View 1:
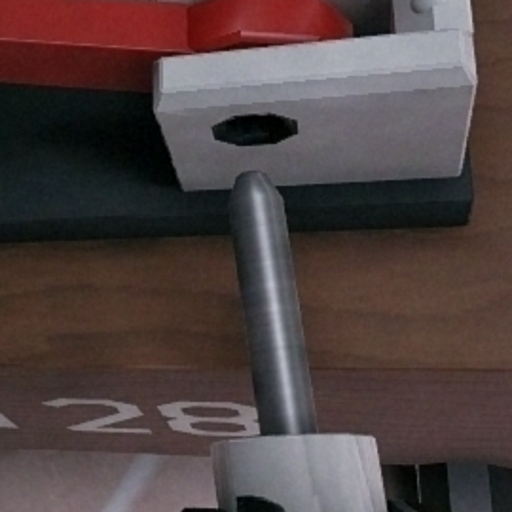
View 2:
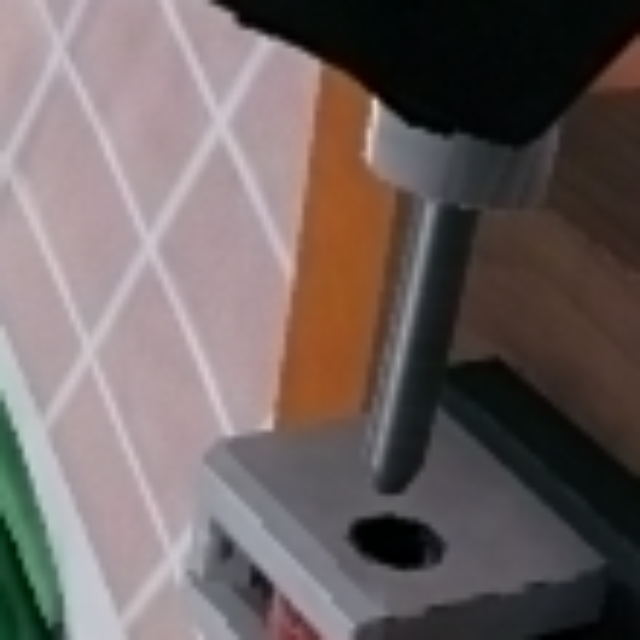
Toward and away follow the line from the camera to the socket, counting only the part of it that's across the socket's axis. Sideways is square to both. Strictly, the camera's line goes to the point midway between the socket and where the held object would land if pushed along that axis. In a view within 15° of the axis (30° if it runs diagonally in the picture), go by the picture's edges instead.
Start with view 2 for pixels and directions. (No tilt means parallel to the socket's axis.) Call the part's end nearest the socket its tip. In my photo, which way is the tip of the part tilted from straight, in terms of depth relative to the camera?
Toward the camera
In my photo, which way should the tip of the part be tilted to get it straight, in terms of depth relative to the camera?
Away from the camera
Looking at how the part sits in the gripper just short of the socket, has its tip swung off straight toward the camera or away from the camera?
Its tip has swung 8.3° toward the camera.
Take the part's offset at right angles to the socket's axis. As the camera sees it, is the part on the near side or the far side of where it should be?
the near side
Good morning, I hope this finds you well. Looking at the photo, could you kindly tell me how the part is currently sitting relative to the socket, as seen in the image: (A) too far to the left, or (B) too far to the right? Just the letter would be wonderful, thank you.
A
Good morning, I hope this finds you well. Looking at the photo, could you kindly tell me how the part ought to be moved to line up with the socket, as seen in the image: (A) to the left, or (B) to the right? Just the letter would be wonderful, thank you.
B
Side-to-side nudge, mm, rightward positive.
2 mm
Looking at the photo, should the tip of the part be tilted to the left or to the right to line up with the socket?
To the right.
